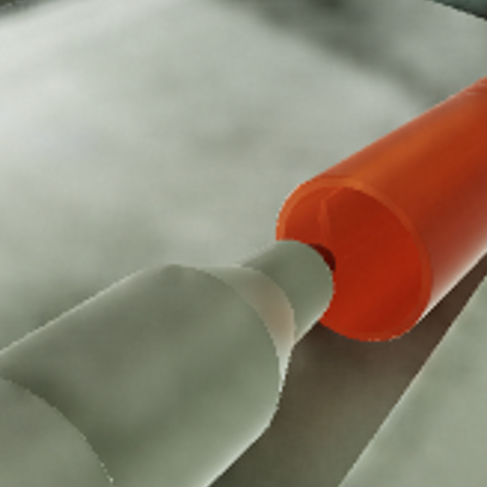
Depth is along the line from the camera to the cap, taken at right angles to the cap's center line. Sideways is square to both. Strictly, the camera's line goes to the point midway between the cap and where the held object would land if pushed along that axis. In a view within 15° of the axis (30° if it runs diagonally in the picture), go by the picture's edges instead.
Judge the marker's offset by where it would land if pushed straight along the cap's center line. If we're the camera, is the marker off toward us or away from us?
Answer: toward us
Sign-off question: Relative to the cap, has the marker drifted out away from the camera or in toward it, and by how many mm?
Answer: In toward the camera, 1.2 mm
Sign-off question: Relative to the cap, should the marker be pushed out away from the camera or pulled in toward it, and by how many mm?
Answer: Out away from the camera, 1.2 mm
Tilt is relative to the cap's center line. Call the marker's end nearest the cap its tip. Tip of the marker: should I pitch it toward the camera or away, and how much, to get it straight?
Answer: Toward, 6°
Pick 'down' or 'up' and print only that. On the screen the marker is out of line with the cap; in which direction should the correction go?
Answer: down
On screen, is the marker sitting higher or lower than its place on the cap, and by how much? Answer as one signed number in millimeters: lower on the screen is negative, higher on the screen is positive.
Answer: +1.6 mm
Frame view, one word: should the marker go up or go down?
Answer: down
